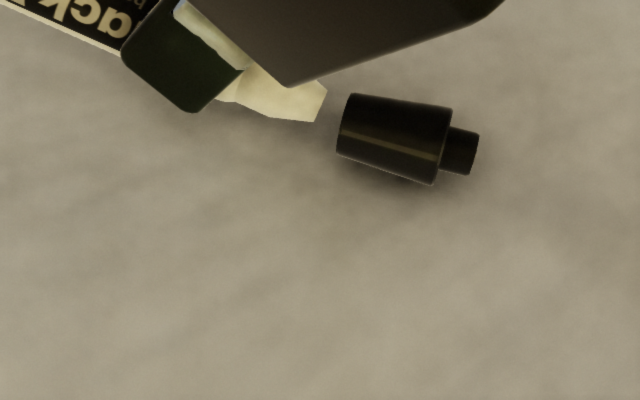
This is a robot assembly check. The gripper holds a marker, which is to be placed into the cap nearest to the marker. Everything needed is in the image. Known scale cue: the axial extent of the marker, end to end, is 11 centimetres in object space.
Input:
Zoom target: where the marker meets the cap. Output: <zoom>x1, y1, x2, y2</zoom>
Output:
<zoom>180, 0, 380, 200</zoom>
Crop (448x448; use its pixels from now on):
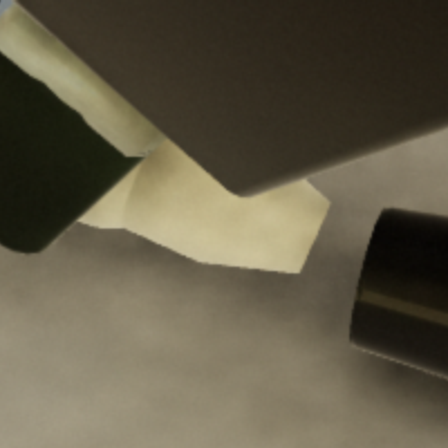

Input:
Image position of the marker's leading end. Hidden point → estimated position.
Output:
[315, 238]

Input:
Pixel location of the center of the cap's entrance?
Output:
[371, 277]

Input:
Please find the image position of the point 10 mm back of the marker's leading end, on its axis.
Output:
[227, 198]

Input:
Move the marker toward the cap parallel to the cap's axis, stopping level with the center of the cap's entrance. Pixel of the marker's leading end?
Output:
[378, 254]

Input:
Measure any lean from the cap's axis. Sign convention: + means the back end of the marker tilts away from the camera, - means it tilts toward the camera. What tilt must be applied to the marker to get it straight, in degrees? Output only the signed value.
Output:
+9.2

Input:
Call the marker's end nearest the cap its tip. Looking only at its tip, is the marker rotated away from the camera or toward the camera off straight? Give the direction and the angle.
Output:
Away from the camera, 9.2°

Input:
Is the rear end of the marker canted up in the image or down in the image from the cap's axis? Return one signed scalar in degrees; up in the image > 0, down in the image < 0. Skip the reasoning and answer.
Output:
10.7

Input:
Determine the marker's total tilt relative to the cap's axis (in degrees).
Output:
14.1
